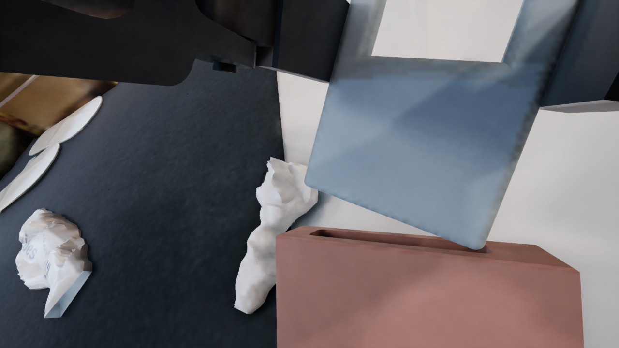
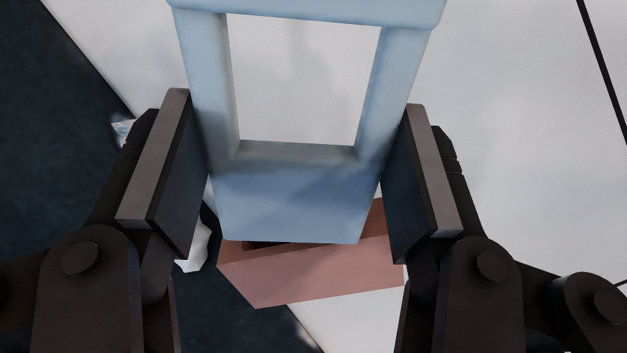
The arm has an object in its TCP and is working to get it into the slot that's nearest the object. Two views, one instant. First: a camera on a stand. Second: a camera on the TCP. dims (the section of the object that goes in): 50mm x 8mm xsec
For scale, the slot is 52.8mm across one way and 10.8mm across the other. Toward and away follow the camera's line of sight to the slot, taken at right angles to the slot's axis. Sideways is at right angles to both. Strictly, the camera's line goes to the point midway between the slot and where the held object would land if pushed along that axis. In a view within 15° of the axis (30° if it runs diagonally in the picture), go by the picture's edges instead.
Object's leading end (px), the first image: (378, 211)
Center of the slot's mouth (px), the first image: (387, 238)
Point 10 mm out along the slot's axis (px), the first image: (386, 207)
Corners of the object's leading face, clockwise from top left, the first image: (300, 185), (312, 184), (477, 245), (482, 254)
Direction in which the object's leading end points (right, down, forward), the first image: [-0.25, 0.96, 0.15]
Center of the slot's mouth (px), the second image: (300, 230)
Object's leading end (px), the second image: (292, 235)
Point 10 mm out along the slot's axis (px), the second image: (294, 215)
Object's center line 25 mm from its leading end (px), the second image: (294, 190)
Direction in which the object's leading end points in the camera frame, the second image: [-0.09, 0.71, 0.70]
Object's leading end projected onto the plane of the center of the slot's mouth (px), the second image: (299, 249)
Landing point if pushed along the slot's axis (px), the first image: (379, 245)

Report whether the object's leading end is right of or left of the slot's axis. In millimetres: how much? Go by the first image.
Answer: 2.4 mm left

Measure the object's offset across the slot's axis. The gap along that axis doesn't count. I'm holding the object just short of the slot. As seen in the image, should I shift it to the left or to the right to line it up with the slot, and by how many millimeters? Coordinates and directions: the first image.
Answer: To the right, 2.4 mm

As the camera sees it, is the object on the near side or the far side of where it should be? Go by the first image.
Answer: the near side

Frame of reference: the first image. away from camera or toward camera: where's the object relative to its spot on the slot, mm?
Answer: toward camera, 8.9 mm

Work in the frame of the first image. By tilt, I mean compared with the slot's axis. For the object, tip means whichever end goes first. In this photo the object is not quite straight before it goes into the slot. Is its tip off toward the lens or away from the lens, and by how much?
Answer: Away from the lens, 5°

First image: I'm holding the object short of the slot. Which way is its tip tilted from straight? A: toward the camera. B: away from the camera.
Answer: B

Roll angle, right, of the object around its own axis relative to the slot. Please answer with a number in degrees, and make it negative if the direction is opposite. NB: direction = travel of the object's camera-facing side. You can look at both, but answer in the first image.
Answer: -2

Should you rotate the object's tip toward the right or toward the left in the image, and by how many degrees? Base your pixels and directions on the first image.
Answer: Toward the right, 18°

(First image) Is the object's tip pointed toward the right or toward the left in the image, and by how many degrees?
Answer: Toward the left, 18°

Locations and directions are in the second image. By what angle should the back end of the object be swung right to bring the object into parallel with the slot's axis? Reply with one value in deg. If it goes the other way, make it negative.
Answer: -17

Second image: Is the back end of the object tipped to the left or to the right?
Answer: right

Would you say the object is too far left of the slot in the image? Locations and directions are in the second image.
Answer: Yes
